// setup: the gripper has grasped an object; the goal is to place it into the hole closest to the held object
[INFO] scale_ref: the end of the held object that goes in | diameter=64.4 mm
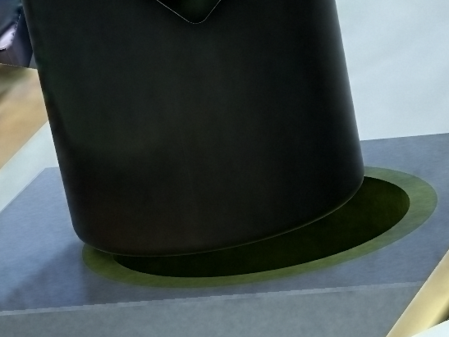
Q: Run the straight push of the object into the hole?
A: Not yet. Shift the object 0.76 cm right and 0.49 cm towards the camera. Then guide it straight in.
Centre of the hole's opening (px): (259, 222)
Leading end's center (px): (220, 207)
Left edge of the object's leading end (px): (77, 235)
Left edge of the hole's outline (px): (108, 248)
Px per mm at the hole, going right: 4.7
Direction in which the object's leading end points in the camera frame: [0.18, 0.94, 0.30]
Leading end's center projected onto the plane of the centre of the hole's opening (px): (223, 222)
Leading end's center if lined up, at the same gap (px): (256, 208)
